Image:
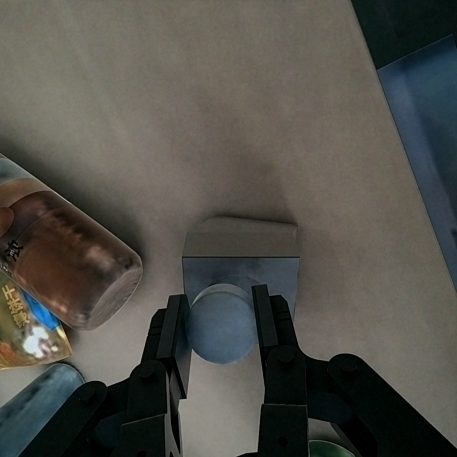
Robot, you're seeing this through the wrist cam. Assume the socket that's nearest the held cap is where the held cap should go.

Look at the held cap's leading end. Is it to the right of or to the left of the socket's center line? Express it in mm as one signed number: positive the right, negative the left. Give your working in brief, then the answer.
Leading end at (223, 316), socket at (235, 302)
Gap along the axis ≈ 21.8 mm
Pushed straight in, it lands at (224, 286)
Its miss has a component of 10.6 px to the left
Scale that way ≈ 2.01 px/mm
Offset = 10.6 / 2.01 = 5.3 mm
Final answer: -5.3
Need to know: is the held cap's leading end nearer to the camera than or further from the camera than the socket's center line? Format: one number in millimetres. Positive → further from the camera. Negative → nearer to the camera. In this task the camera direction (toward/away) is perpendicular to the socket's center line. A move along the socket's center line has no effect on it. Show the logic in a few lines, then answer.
Leading end at (223, 316), socket at (235, 302)
Gap along the axis ≈ 21.8 mm
Pushed straight in, it lands at (224, 286)
Its miss has a component of 15.7 px nearer to the camera
Scale that way ≈ 1.63 px/mm
Offset = 15.7 / 1.63 = 9.6 mm
Final answer: -9.6
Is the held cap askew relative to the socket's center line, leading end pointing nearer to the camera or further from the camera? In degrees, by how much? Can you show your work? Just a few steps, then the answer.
If it were straight, the held cap would be seen about 40° from end-on
It's seen about 17° from end-on
Its back end leans 40 - 17 = 23° nearer to the camera, so its leading end points further from the camera
Final answer: further, 23°
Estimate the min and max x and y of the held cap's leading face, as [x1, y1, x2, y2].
[190, 282, 257, 348]
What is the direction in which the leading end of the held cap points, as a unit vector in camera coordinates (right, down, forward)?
[0.04, -0.06, 1.00]
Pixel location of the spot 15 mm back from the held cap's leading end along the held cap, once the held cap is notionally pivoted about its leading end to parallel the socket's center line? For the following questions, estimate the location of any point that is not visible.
(223, 340)
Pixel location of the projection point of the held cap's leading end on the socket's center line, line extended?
(235, 332)
